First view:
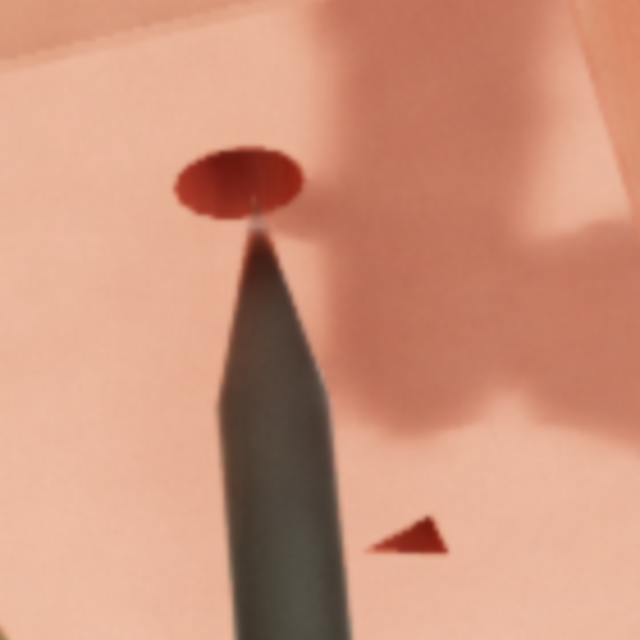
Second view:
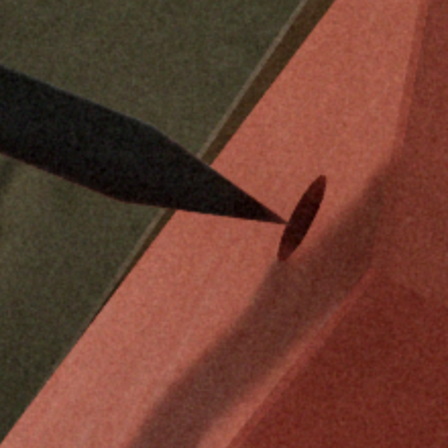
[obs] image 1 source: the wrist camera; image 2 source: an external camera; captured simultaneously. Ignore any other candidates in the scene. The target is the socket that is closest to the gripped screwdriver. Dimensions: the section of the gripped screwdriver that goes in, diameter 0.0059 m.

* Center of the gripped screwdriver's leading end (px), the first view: (253, 191)
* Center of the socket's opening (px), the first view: (239, 183)
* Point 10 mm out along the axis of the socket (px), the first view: (257, 345)
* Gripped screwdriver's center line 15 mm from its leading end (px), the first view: (278, 459)
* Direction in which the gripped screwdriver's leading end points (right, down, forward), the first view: [-0.07, -0.93, 0.35]
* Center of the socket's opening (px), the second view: (302, 218)
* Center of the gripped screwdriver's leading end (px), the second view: (293, 225)
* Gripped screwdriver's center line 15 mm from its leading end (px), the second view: (96, 147)
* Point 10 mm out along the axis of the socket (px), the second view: (179, 154)
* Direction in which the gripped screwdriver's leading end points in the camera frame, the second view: [0.93, 0.37, 0.03]
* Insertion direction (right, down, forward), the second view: [0.88, 0.44, 0.18]
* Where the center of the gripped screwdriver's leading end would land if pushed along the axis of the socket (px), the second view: (297, 228)
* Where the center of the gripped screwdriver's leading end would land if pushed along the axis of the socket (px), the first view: (253, 185)

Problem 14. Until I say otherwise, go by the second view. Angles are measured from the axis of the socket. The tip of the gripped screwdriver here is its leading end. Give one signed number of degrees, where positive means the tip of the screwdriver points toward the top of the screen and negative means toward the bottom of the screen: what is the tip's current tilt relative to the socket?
6

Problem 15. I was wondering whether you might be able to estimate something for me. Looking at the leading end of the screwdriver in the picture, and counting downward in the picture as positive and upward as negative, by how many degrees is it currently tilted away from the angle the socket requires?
-6°

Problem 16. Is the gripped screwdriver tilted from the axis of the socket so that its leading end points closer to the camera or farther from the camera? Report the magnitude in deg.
8 degrees closer

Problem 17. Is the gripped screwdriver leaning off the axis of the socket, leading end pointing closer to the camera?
Yes

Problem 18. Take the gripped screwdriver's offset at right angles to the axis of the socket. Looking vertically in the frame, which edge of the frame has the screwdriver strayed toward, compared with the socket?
The bottom edge

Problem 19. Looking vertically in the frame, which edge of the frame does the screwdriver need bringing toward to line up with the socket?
The top edge

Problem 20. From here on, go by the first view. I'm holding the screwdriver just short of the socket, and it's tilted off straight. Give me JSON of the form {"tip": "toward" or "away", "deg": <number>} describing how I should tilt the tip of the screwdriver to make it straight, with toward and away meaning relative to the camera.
{"tip": "away", "deg": 10}

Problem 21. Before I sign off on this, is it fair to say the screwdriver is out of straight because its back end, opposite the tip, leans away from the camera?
Yes
